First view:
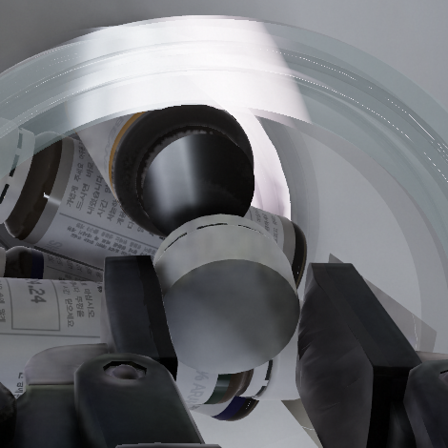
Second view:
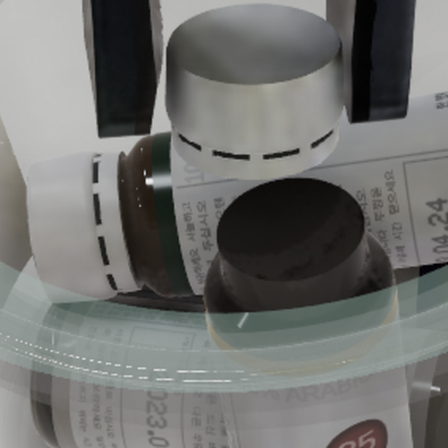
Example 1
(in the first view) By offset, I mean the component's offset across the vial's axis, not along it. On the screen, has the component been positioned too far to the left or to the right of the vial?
It has been positioned too far to the right.
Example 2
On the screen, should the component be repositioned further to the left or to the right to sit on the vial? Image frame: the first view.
It should be repositioned further to the left.
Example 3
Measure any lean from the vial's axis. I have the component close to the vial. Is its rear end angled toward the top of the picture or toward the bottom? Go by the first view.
Bottom
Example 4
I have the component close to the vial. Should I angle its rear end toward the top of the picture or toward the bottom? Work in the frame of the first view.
Top
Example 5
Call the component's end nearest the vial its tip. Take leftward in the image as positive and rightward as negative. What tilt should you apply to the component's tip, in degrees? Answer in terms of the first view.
7.1°
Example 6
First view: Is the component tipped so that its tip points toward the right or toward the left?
Its tip points toward the right.
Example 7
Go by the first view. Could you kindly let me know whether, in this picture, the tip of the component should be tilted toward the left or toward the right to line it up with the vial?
The tip should be tilted toward the left.
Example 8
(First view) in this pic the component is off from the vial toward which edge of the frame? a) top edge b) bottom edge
b
